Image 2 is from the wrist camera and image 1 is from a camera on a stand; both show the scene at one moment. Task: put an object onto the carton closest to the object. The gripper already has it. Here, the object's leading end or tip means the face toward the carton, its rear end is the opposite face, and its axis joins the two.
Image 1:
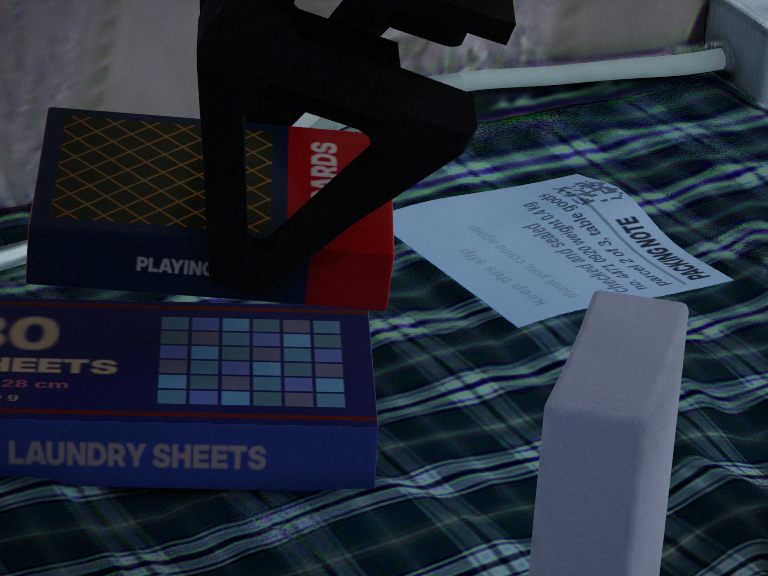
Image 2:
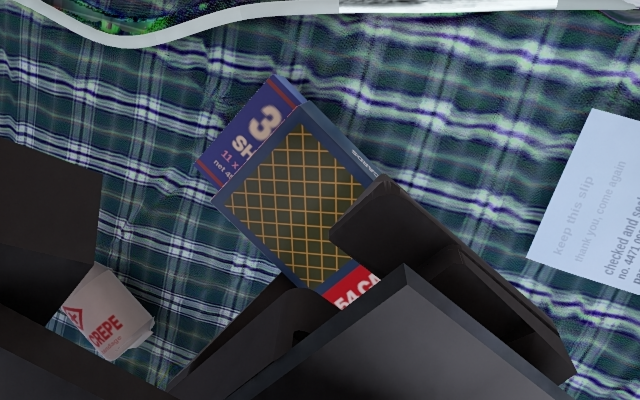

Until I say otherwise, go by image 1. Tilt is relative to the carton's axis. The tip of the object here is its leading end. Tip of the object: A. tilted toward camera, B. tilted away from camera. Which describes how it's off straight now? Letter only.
B
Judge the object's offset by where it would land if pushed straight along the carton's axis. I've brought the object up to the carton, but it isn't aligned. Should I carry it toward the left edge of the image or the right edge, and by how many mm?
The left edge, 15 mm
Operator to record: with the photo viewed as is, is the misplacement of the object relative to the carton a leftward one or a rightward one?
Rightward
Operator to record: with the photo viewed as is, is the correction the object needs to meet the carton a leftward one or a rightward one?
Leftward
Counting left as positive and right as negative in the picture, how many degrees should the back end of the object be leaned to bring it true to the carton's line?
3°
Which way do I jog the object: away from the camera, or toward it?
toward
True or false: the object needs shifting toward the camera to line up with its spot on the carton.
True
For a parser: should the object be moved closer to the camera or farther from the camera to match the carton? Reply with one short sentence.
It should be moved closer to the camera.
